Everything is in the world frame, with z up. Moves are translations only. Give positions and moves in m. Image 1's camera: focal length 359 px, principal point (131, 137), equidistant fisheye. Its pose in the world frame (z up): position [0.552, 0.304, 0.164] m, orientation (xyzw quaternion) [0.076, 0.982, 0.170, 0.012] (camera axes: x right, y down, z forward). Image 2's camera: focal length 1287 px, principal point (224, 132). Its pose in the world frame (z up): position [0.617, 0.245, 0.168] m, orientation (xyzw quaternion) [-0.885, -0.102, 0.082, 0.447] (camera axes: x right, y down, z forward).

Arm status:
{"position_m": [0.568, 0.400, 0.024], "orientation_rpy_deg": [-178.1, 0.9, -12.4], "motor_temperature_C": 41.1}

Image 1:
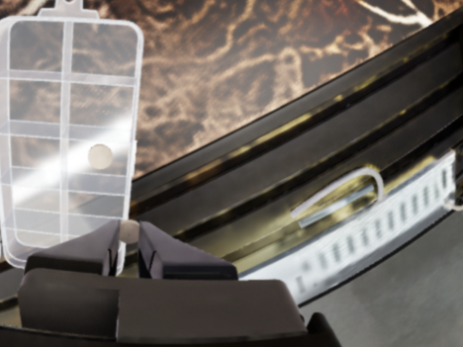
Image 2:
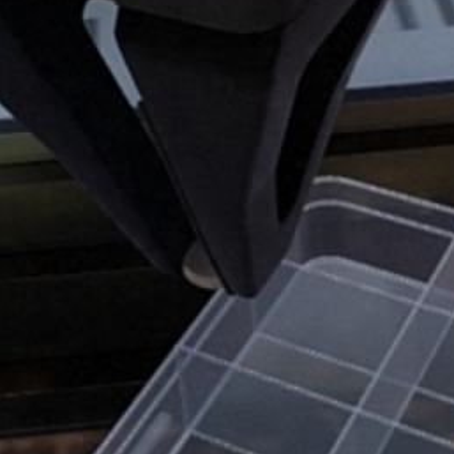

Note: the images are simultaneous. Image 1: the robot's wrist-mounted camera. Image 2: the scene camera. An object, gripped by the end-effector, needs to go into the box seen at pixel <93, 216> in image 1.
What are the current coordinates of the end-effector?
[0.568, 0.400, 0.024]
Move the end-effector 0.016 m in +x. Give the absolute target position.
[0.584, 0.400, 0.024]
